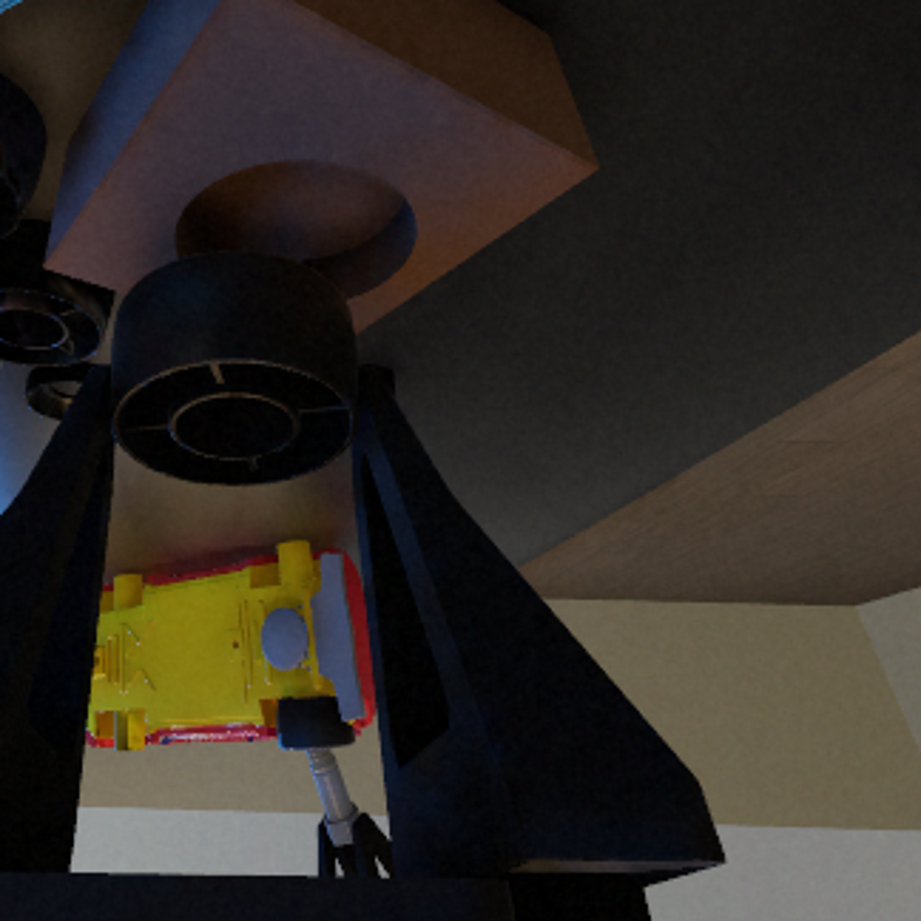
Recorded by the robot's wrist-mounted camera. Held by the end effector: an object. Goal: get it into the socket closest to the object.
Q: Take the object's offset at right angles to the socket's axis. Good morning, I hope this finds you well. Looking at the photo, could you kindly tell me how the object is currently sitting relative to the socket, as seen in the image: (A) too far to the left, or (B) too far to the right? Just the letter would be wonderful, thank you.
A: A

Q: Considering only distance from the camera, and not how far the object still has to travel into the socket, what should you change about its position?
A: Move it closer to the camera

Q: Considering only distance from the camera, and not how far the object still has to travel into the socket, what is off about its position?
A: It is too far from the camera

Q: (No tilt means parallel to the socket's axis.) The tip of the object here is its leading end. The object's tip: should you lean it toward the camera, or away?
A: toward

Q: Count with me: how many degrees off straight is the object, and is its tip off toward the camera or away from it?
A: 6.9 degrees, away from the camera.
